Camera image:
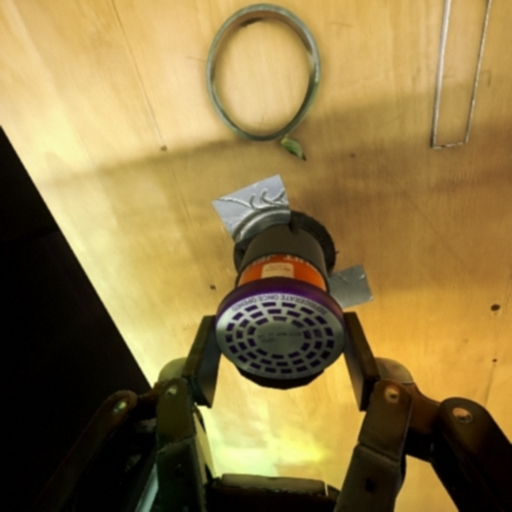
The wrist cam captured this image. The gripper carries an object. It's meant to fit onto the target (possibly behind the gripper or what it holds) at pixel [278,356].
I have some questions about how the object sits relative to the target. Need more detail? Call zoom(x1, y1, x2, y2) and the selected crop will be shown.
zoom(110, 150, 420, 460)
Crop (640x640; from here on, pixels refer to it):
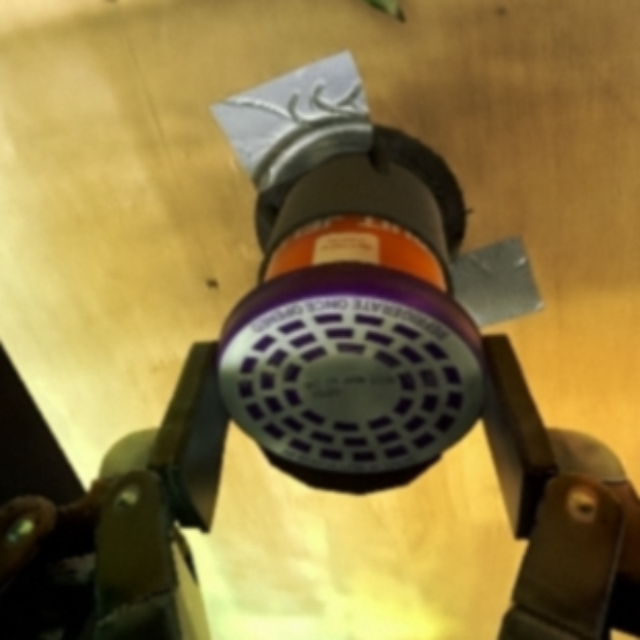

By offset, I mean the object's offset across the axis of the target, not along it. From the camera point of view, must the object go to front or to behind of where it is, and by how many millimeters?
To behind, 31.3 mm

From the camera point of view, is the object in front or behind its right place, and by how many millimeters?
In front, 31.3 mm

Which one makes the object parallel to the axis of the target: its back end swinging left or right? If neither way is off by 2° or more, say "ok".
ok

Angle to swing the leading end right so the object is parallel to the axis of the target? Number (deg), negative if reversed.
1

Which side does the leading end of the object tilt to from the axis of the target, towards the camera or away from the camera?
towards

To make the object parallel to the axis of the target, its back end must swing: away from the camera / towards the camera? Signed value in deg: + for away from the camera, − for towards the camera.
-7

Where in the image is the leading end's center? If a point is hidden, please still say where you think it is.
(348, 365)

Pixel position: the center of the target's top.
(347, 426)

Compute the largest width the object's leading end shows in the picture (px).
268 px

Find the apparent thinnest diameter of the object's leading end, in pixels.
183 px

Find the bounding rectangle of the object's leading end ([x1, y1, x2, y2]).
[218, 260, 485, 445]

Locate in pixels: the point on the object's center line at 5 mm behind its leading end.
(348, 380)

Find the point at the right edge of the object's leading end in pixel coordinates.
(484, 372)

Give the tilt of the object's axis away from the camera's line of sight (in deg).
49°

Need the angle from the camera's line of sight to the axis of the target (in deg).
47°

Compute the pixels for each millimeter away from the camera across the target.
2.5

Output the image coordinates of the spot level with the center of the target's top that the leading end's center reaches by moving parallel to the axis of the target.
(349, 340)

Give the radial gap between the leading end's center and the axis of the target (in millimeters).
31.3 mm
